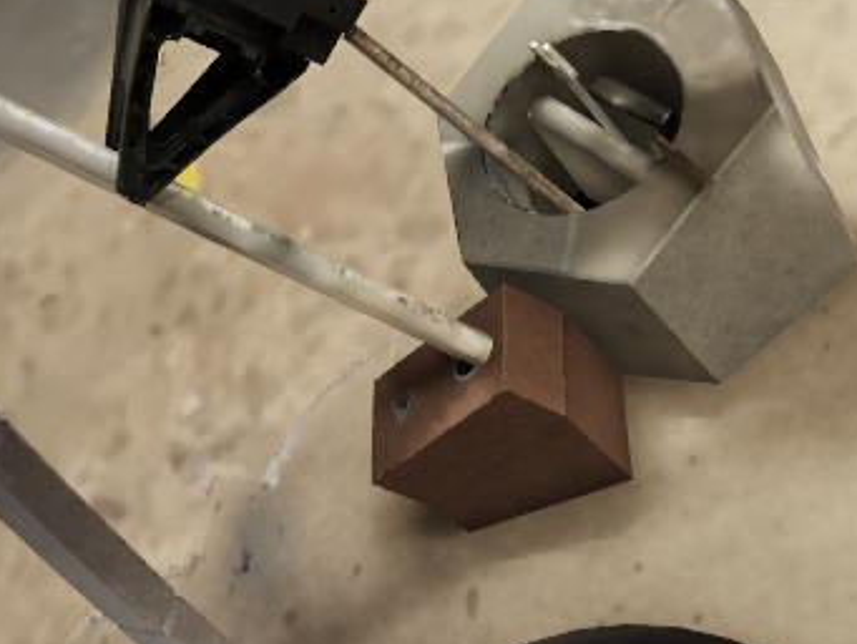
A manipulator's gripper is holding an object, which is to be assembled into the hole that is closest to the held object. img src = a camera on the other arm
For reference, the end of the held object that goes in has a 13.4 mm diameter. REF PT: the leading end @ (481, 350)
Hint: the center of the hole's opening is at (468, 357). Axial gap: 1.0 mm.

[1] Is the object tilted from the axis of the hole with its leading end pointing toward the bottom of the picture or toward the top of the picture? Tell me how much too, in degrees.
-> 1° down

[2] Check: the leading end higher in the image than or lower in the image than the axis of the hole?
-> Higher

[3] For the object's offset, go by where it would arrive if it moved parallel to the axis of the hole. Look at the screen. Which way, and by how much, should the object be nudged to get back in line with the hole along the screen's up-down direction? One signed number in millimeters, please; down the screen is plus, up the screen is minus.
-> +4.7 mm

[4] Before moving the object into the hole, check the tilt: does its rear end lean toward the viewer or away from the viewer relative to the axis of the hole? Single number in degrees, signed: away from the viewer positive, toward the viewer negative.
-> 0

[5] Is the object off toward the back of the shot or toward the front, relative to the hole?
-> Toward the front

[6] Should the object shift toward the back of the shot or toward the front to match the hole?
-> Toward the back
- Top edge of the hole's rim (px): (476, 338)
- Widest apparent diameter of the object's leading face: 34 px
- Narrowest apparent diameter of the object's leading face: 17 px
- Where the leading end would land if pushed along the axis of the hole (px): (483, 351)
